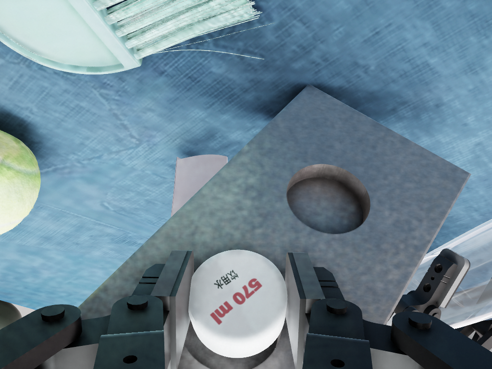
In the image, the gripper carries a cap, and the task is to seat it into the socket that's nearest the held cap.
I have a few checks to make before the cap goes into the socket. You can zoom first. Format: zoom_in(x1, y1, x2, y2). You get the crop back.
zoom_in(110, 139, 340, 369)
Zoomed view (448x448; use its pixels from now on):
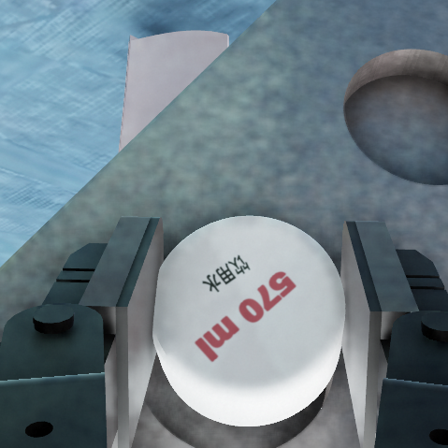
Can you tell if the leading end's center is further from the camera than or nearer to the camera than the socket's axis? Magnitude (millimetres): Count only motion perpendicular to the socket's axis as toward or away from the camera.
Further, 1.2 mm
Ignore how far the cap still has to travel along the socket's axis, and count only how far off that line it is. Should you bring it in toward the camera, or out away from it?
In toward the camera
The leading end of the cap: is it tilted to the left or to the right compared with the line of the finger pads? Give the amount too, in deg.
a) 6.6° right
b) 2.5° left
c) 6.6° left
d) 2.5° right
d
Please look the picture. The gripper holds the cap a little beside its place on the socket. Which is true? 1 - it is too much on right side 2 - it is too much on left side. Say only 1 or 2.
1
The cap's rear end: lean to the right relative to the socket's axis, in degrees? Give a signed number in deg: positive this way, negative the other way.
-6.6
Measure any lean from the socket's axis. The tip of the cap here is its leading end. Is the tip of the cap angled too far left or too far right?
Too far right
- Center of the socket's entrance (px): (235, 352)
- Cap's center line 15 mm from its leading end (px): (246, 305)
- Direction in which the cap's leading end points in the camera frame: [0.03, 0.58, 0.81]
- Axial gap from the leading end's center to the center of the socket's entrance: 5.7 mm
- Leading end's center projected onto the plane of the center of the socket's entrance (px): (247, 348)
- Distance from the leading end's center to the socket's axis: 2.4 mm
